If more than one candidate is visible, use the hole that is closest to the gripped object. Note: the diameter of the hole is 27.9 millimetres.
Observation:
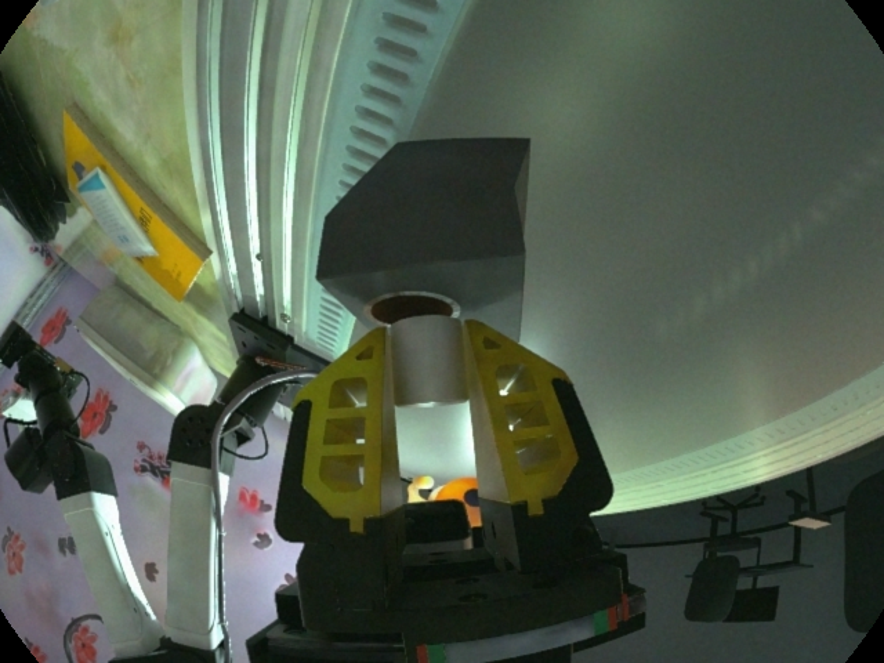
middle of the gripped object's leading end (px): (425, 326)
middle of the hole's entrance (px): (411, 312)
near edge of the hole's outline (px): (411, 294)
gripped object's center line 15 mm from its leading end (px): (429, 371)
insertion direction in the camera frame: [-0.03, -0.94, 0.34]
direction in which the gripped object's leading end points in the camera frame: [-0.09, -0.96, 0.25]
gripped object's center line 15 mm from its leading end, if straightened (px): (426, 370)
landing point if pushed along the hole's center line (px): (425, 312)
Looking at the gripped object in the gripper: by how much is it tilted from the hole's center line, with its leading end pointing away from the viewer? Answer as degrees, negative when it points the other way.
-5
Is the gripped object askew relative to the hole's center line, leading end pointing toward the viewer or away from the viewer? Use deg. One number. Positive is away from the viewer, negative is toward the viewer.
-5
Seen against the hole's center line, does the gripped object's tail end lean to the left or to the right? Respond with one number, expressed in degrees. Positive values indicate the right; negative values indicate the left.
4
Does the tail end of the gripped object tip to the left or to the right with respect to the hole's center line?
right
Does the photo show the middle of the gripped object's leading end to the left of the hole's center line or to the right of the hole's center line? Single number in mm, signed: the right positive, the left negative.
4.6
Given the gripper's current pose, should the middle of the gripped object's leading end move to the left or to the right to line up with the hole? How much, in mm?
4.6 mm left
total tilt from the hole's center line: 6°
